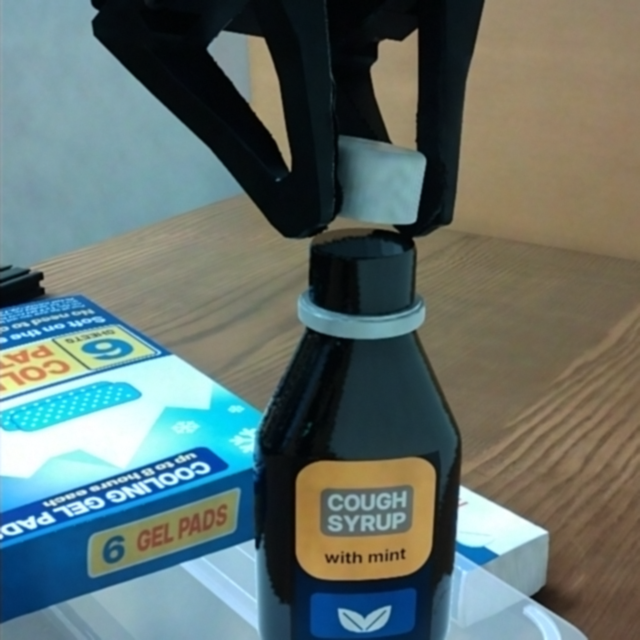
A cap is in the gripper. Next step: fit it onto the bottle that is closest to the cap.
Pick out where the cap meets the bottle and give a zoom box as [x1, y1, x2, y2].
[260, 100, 480, 320]
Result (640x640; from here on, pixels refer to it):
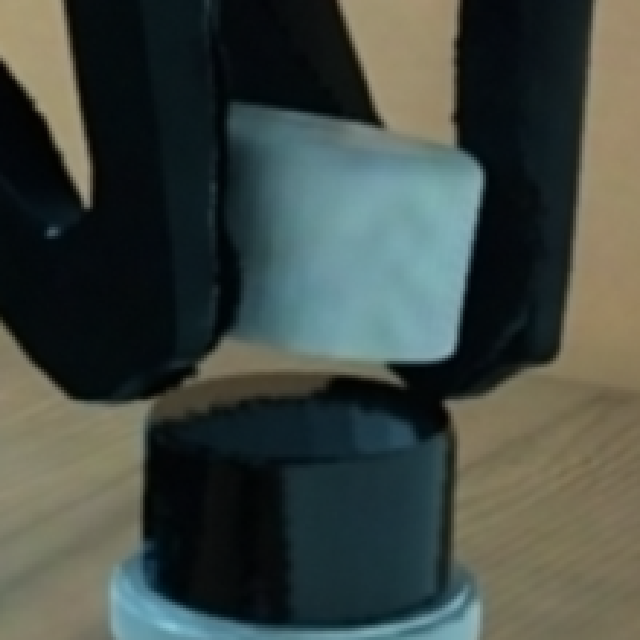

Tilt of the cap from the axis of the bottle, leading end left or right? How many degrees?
Left, 9°

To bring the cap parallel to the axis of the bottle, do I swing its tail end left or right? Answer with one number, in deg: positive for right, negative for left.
-9

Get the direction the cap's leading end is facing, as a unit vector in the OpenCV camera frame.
[-0.17, 0.96, 0.24]

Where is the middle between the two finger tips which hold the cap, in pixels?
[333, 393]

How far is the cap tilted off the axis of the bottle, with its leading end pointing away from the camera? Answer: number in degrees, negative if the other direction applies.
-7

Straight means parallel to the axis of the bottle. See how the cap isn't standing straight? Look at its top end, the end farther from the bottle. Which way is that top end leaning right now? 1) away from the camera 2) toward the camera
1

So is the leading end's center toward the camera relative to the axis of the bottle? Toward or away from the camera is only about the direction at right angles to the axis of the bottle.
No

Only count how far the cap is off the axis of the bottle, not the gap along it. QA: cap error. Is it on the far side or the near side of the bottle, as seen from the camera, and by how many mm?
Far side, 4 mm

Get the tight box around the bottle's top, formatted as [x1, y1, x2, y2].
[142, 369, 457, 458]

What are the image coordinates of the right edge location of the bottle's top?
[459, 415]

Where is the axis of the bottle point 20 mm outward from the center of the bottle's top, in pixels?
[307, 163]

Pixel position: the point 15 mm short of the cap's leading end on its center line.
[299, 133]

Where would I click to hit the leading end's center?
[266, 319]

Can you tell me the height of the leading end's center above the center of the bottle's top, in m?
0.006 m

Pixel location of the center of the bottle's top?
[300, 411]

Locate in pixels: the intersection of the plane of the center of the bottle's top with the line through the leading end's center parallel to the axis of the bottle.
[264, 396]

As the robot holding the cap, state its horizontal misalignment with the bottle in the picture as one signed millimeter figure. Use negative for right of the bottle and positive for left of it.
+3 mm

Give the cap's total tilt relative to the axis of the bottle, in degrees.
11°
